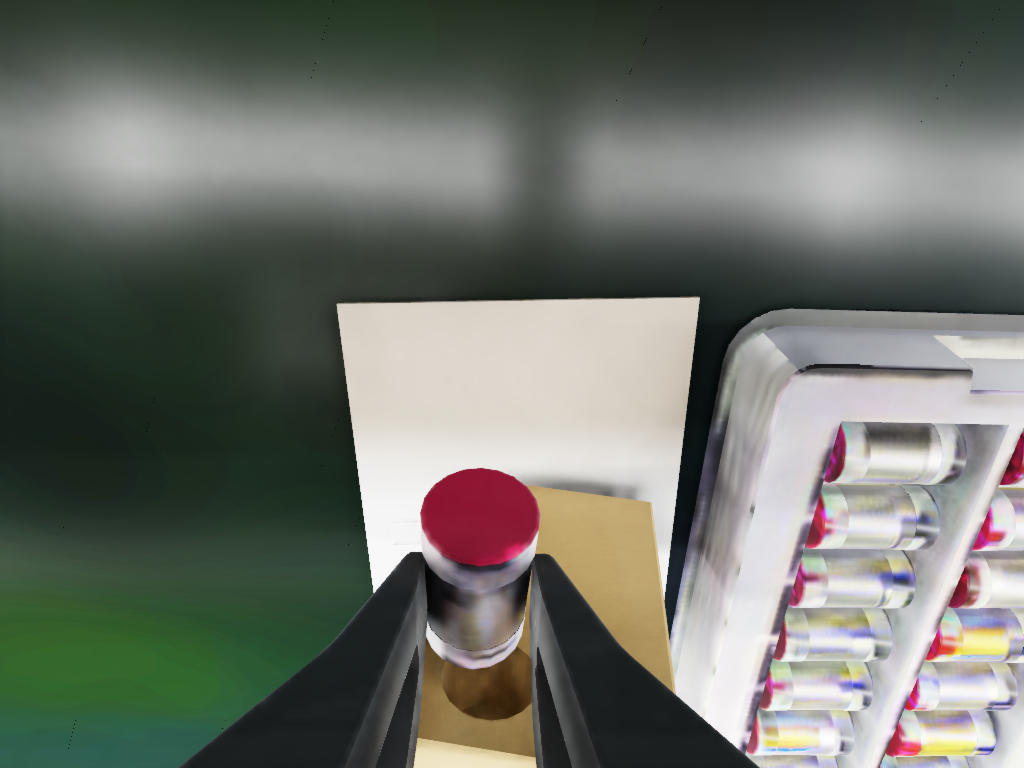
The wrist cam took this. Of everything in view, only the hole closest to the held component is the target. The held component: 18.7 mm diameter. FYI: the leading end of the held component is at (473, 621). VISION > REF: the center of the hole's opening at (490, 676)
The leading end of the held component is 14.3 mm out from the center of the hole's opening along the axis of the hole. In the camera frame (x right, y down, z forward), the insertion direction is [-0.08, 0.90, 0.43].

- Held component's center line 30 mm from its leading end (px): (479, 526)
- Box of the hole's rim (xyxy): [441, 639, 538, 720]
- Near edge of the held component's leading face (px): (468, 670)
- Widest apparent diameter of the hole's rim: 98 px
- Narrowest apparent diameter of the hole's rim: 81 px
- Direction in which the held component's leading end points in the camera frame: [-0.07, 0.75, 0.66]
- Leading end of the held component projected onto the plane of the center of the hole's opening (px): (469, 675)
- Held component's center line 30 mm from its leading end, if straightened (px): (484, 490)
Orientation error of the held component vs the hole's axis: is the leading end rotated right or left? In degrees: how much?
0°
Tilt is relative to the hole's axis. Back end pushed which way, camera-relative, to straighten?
Away from the camera.
